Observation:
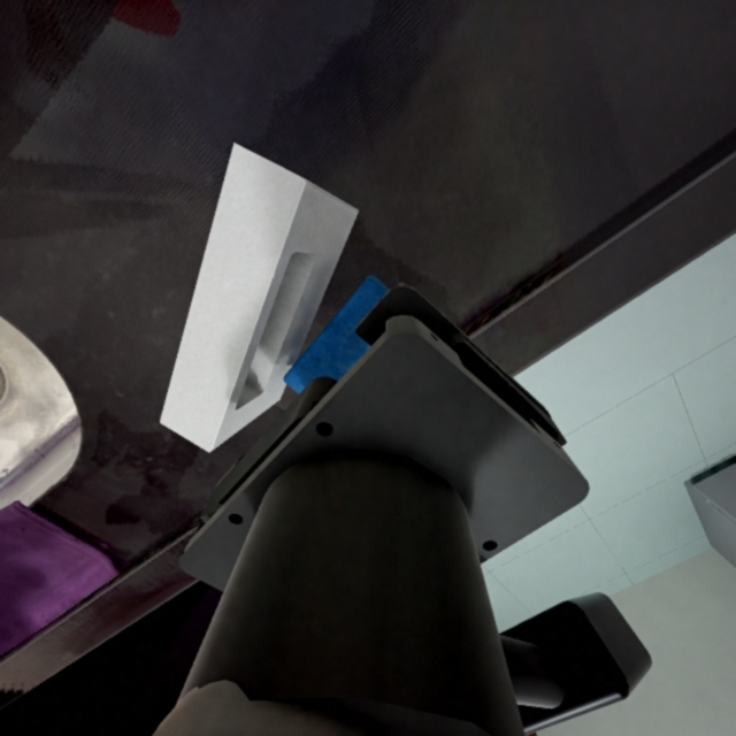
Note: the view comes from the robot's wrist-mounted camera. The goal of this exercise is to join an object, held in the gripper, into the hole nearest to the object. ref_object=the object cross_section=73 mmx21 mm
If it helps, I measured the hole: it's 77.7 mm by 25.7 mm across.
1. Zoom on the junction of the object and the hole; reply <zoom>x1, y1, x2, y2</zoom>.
<zoom>170, 150, 520, 500</zoom>
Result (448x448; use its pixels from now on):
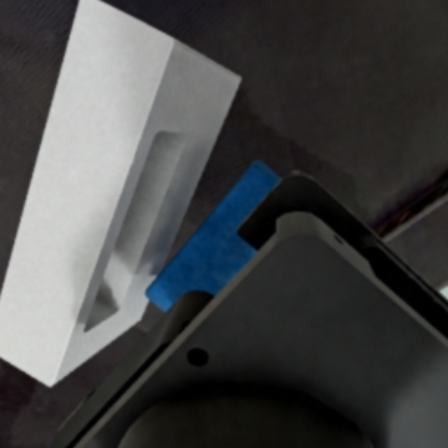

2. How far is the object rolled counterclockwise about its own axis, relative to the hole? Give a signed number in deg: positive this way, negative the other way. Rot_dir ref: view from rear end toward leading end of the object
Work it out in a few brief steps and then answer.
Across its leading end, its midline runs from (149, 285) to (255, 160)
Matched to the hole, that would run from (149, 285) to (255, 160)
So it's rolled about 0°
Answer: 0

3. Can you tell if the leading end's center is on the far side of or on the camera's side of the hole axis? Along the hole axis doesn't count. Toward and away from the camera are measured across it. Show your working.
Leading end at (198, 227), hole at (134, 235)
Gap along the axis ≈ 11.8 mm
Pushed straight in, it lands at (174, 214)
Its miss has a component of 23.7 px away from the camera
Scale that way ≈ 0.88 px/mm
Offset = 23.7 / 0.88 = 26.9 mm
Answer: far side

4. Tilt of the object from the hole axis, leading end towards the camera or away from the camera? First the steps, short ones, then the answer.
If it were straight, the object would be seen about 76° from end-on
It's seen about 90° from end-on
Its rear end leans 90 - 76 = 14° away from the camera, so its leading end points towards the camera
Answer: towards

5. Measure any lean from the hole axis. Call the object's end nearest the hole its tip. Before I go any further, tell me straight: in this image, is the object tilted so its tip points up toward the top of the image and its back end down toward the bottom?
Yes
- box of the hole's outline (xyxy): [81, 130, 189, 335]
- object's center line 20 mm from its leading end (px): (235, 258)
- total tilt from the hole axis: 18 degrees
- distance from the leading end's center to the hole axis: 30.7 mm
